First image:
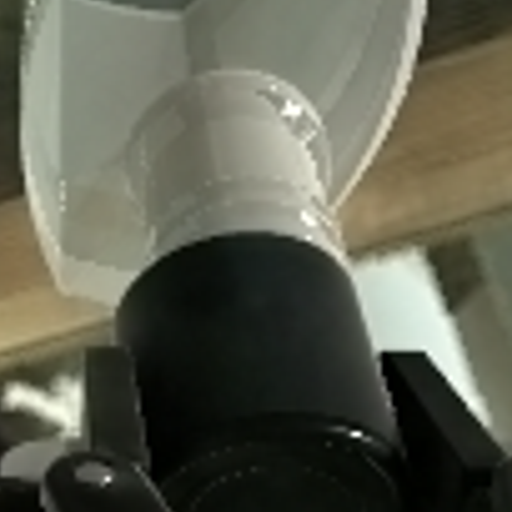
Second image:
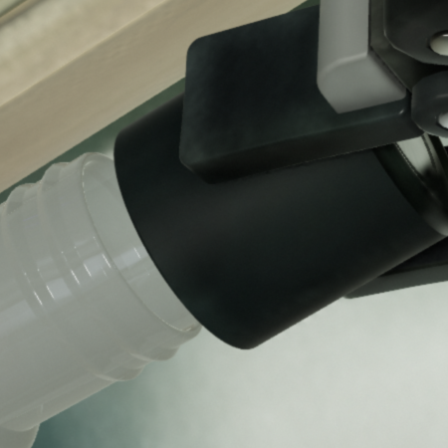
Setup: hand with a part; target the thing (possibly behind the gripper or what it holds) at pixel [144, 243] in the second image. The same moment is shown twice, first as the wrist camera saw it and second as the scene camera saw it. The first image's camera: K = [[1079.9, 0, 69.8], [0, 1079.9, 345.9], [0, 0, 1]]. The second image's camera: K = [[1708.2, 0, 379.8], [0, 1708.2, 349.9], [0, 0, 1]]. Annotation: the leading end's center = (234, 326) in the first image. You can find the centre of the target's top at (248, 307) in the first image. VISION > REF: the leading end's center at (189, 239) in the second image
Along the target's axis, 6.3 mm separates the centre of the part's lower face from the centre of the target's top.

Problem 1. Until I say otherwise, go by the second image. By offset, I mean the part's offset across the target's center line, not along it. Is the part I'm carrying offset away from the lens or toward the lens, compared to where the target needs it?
It's offset away from the lens.
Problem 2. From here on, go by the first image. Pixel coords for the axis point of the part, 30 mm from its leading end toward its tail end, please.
(259, 464)
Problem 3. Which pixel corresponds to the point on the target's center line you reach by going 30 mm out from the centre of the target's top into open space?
(273, 438)
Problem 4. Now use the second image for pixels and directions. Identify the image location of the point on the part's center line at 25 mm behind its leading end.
(318, 163)
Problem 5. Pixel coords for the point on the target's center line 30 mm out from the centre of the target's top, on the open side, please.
(299, 151)
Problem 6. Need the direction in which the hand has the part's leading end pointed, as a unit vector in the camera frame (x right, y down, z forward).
[-0.85, 0.46, 0.26]
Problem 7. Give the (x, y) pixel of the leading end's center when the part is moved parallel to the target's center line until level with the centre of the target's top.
(157, 257)
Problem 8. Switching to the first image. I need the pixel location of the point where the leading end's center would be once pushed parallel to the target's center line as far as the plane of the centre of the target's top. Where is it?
(230, 301)
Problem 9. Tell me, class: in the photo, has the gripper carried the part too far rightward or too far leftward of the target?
It has carried it too far leftward.
